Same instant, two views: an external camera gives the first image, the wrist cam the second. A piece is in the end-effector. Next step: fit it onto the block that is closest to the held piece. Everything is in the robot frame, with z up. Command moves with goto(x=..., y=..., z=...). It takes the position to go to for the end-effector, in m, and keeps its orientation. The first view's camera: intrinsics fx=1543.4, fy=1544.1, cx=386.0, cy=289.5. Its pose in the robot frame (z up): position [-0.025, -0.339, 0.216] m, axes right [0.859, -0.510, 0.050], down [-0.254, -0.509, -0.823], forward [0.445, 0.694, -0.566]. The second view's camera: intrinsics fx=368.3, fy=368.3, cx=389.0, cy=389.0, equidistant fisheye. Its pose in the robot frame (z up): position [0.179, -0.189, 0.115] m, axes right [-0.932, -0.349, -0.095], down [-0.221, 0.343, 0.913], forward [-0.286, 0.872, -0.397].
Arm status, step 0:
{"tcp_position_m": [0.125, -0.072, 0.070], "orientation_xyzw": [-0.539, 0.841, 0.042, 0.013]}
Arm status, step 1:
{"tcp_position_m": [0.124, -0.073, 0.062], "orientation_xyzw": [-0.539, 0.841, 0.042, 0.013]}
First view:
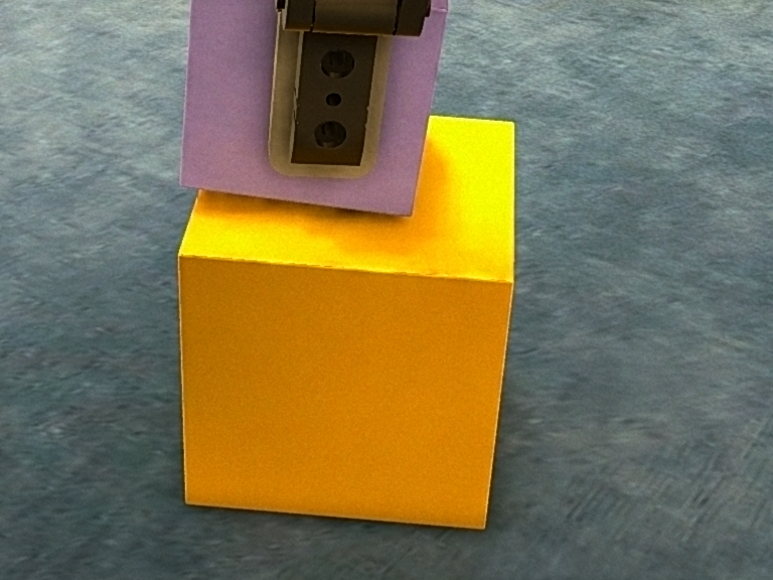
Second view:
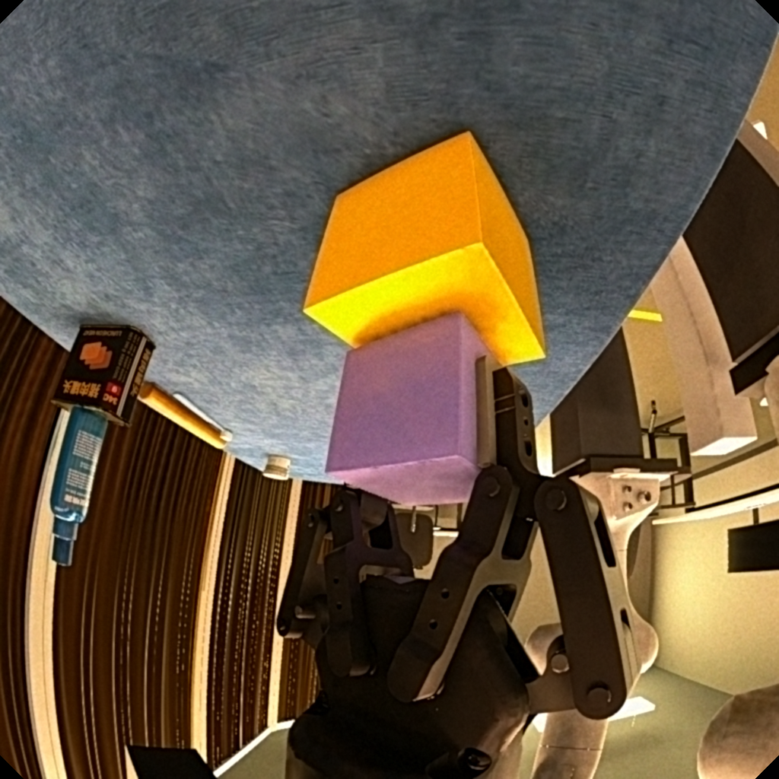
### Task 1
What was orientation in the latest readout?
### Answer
[-0.539, 0.841, 0.042, 0.013]

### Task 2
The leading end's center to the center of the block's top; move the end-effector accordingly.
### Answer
goto(x=0.131, y=-0.086, z=0.056)

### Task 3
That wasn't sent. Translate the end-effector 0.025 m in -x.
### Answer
goto(x=0.099, y=-0.073, z=0.062)

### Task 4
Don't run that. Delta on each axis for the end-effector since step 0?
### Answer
[-0.001, -0.001, -0.008]
